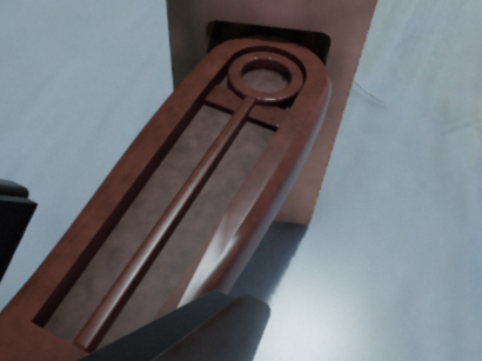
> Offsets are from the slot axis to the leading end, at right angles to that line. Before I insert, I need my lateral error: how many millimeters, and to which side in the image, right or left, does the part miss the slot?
5 mm, right

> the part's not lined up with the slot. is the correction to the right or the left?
to the left

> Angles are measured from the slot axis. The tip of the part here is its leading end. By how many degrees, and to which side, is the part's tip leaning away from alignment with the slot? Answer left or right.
19.6 degrees, right

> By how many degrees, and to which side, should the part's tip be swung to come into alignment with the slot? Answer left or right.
19.6 degrees, left

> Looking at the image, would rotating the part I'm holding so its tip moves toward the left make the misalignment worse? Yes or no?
No
